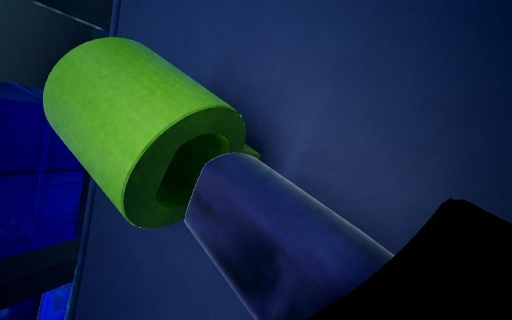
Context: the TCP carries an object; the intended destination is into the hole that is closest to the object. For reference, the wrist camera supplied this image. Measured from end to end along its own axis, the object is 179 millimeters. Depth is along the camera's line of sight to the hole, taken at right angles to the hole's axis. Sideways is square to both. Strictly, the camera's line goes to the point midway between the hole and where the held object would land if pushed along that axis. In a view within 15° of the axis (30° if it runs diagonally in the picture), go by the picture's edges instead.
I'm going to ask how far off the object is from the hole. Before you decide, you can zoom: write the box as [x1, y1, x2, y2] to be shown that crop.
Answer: [70, 30, 360, 320]
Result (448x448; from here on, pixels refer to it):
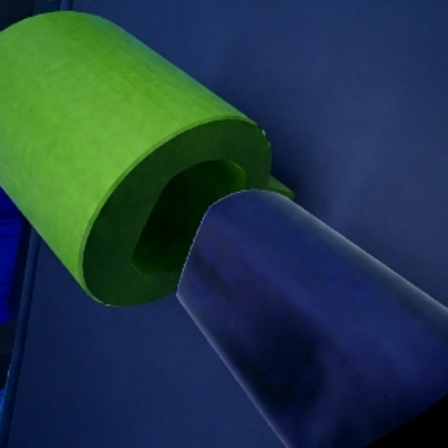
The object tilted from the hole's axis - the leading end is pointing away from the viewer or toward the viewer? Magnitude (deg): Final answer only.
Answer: 19° away
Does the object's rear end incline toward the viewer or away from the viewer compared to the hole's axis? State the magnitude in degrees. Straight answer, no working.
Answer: 19° toward
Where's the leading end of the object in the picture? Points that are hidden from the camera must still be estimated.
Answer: [239, 251]
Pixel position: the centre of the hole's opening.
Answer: [193, 219]
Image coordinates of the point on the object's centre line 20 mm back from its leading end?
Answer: [292, 303]
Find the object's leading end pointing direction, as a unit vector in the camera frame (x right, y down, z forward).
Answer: [-0.61, -0.43, 0.66]
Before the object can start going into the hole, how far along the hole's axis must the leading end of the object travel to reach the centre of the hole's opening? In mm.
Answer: 14.1 mm
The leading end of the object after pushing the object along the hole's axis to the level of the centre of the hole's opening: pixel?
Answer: [200, 216]
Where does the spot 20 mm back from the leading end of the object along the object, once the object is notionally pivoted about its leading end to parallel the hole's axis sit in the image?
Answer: [303, 309]
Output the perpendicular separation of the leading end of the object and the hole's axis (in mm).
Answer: 2.4
